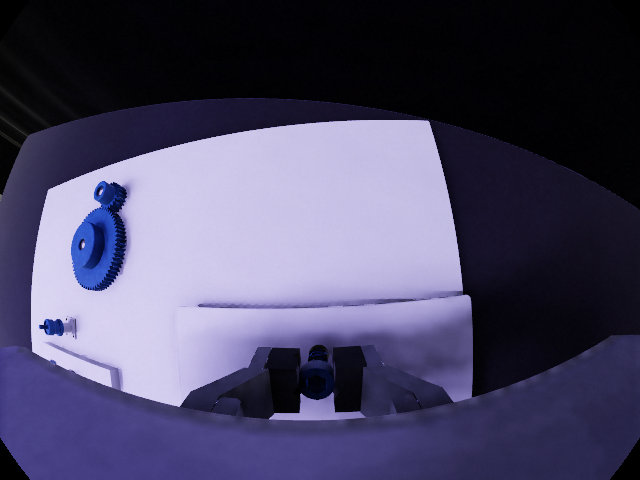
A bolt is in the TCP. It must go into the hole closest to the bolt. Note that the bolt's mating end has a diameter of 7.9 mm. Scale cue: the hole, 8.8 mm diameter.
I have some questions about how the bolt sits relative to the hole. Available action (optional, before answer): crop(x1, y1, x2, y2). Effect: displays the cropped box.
crop(280, 320, 380, 420)
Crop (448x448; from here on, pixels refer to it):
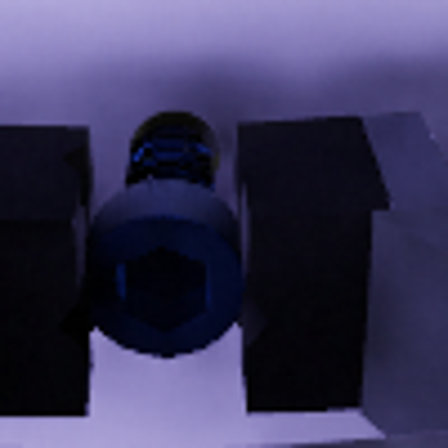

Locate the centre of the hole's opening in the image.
[175, 153]

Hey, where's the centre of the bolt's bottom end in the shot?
[170, 160]

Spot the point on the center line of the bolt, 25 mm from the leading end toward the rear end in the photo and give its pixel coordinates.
[164, 272]

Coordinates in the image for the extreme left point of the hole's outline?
[130, 152]

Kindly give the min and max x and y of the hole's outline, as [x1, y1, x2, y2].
[131, 111, 219, 195]

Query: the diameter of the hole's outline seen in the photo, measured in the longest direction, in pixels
89 px

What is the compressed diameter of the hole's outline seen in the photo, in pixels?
83 px

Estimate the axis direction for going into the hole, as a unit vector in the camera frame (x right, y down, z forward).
[0.08, 0.24, 0.97]

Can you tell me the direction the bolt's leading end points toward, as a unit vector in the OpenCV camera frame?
[0.01, 0.09, 1.00]

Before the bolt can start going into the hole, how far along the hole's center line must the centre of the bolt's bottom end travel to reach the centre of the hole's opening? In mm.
Can't tell exactly when looking along the axis: about 0 to 10 mm. A side view would settle it.

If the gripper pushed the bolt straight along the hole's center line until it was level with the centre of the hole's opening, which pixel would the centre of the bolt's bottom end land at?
[175, 149]

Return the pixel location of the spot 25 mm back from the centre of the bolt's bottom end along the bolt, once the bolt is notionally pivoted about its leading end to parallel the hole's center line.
[142, 225]

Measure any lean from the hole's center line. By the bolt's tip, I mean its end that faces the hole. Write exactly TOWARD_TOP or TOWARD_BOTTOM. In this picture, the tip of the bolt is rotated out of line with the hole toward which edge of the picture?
TOWARD_TOP

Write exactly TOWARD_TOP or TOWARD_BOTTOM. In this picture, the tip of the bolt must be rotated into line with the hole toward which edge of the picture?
TOWARD_BOTTOM

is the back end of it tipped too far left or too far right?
right

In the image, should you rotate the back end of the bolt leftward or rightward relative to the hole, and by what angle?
Leftward, 3.7°
